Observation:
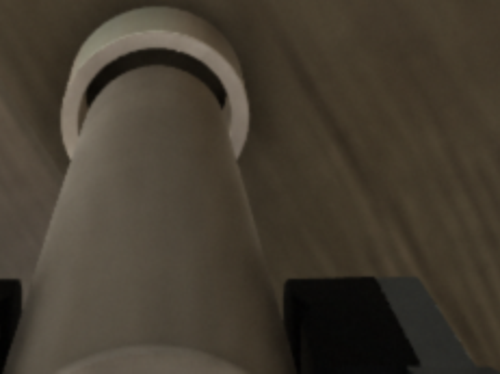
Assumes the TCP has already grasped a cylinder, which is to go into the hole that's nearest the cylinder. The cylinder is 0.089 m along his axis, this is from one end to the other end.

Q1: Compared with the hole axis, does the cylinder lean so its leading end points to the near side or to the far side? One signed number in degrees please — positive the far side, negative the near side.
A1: 10.9

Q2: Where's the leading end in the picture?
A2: [154, 137]

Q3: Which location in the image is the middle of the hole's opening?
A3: [155, 121]

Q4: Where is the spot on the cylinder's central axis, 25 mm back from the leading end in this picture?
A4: [152, 192]

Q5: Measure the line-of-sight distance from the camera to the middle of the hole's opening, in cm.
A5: 16.0 cm

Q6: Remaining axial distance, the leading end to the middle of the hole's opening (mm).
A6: 7 mm

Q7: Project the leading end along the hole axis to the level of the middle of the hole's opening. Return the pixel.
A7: [155, 119]
